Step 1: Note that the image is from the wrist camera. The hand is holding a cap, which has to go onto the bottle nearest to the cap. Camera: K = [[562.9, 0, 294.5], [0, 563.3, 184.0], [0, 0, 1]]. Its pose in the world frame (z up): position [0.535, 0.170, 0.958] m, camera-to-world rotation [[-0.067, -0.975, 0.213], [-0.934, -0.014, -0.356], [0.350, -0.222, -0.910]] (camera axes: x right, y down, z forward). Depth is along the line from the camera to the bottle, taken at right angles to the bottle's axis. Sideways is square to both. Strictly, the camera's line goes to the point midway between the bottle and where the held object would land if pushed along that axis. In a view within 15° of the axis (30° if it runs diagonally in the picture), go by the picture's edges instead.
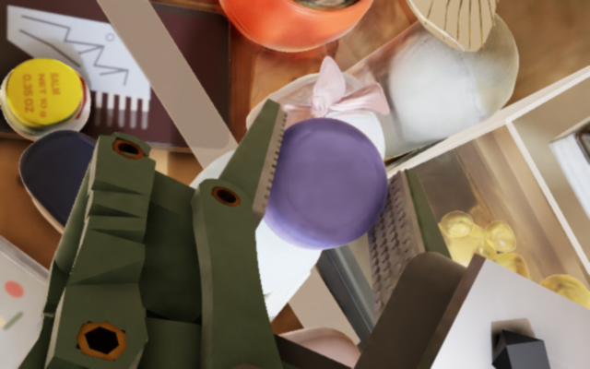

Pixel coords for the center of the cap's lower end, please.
x=314, y=187

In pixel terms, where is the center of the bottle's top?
x=294, y=198

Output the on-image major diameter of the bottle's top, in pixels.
98

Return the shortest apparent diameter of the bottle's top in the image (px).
89

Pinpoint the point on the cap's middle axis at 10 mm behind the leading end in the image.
x=323, y=182

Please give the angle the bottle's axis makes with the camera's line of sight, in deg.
24

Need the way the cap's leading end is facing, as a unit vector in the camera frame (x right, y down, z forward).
[-0.25, 0.17, 0.95]

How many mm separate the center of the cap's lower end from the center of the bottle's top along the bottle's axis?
28.8 mm

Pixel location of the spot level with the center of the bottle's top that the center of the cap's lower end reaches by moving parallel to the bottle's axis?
x=286, y=203

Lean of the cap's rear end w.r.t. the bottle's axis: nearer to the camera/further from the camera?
Nearer

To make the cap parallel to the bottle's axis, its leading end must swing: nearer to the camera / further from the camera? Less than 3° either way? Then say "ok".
Nearer

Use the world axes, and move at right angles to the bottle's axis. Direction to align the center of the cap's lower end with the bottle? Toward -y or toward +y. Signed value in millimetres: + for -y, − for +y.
3.6

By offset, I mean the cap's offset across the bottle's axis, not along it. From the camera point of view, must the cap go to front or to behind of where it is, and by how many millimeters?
To behind, 4.3 mm

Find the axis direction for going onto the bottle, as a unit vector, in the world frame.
[0.00, 0.00, -1.00]

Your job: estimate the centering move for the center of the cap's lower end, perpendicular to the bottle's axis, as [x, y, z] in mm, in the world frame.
[2.3, -3.6, 0.0]
